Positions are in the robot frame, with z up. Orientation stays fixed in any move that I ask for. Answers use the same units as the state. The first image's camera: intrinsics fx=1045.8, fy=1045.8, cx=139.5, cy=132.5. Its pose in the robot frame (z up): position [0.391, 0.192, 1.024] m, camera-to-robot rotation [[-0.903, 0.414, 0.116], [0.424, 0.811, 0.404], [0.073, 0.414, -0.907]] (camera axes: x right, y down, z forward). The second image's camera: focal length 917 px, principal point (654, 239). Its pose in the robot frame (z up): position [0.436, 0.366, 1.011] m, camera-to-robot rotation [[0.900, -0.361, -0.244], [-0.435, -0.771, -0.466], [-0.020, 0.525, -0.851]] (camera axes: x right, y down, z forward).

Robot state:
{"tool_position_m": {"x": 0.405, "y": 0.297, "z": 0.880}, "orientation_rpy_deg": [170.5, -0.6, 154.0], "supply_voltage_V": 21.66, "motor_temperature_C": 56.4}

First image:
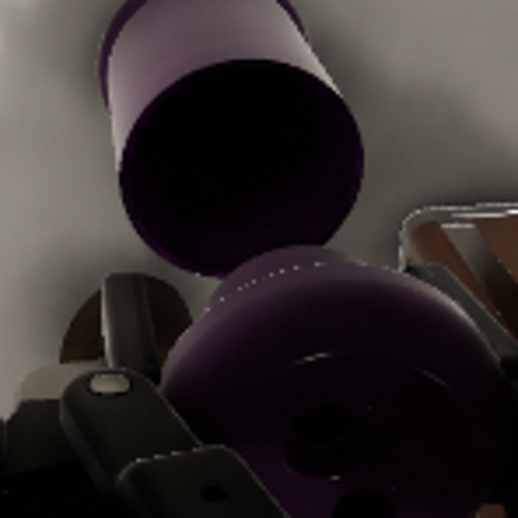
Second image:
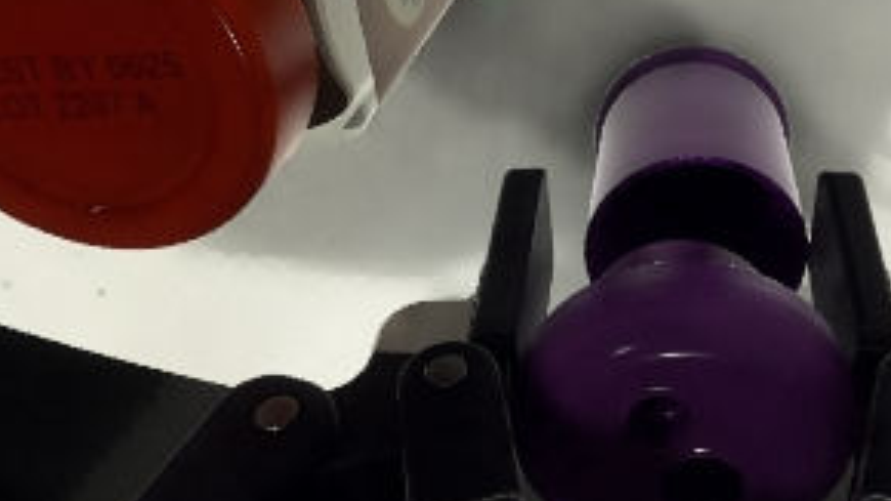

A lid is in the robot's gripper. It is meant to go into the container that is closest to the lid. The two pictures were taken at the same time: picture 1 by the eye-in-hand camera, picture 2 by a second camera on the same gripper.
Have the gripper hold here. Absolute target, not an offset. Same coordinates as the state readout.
{"x": 0.405, "y": 0.297, "z": 0.880}
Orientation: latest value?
[170.5, -0.6, 154.0]
